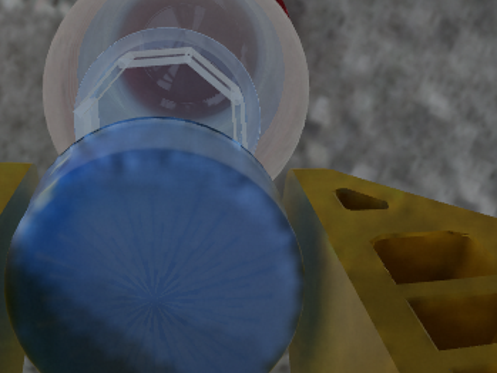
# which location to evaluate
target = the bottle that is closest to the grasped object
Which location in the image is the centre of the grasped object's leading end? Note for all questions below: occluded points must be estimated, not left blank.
x=156, y=241
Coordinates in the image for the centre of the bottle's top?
x=160, y=141
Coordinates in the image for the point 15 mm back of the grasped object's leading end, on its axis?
x=154, y=285
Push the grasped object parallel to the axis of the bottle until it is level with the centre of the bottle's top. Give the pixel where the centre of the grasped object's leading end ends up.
x=164, y=204
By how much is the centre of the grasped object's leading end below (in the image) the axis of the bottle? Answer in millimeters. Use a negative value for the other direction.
9.5
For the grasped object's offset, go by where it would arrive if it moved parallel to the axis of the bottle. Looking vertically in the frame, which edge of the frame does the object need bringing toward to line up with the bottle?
The top edge
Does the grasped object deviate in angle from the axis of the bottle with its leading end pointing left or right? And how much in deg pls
left, 3°
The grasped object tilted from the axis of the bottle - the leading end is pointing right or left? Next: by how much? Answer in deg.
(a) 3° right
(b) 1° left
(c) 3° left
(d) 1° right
c
